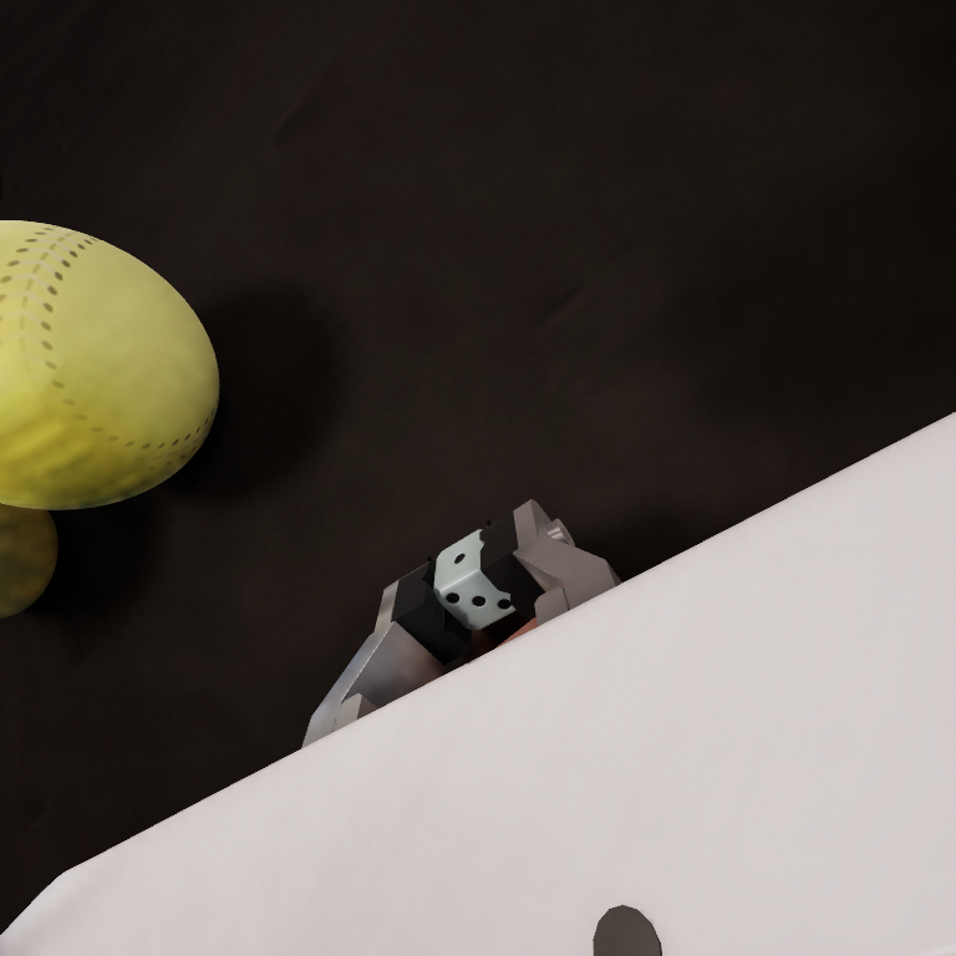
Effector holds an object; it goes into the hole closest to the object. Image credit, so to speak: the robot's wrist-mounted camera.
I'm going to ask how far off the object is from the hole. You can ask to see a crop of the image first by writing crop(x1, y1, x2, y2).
crop(400, 500, 580, 680)
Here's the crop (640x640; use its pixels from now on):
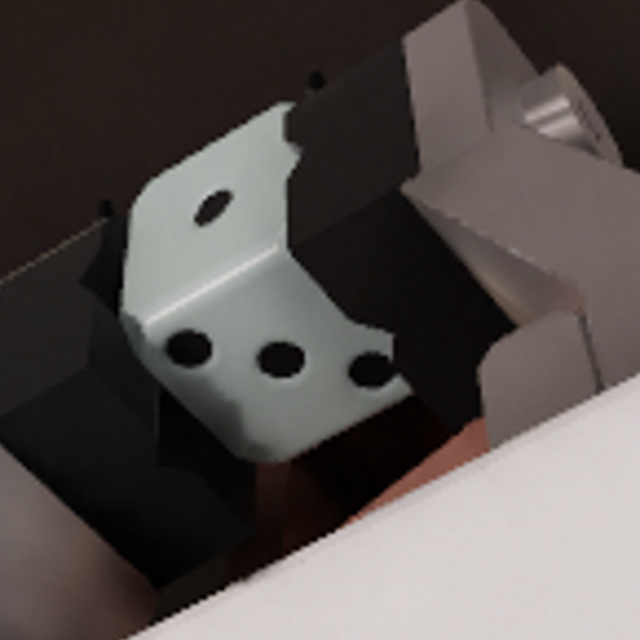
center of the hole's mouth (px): x=375, y=437
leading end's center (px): x=346, y=351
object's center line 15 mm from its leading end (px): x=218, y=212
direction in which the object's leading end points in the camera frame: [0.58, 0.71, 0.39]
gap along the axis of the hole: 5.8 mm
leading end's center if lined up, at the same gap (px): x=320, y=378
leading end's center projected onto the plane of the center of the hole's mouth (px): x=401, y=411

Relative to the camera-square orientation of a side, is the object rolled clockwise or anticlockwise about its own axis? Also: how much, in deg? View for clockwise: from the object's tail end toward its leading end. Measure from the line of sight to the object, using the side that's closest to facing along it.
clockwise, 26°

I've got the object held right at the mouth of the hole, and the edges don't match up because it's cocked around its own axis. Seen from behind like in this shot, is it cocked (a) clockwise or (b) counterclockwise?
a

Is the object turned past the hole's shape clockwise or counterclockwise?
clockwise

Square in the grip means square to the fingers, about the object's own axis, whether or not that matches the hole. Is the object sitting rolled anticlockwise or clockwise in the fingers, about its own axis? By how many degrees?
clockwise, 1°

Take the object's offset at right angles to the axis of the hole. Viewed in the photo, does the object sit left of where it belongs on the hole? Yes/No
No

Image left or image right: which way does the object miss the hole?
Image right

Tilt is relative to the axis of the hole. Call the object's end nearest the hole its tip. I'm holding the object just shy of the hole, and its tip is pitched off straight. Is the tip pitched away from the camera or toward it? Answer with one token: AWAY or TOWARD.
AWAY

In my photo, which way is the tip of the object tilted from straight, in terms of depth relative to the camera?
Away from the camera
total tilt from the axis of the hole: 17°
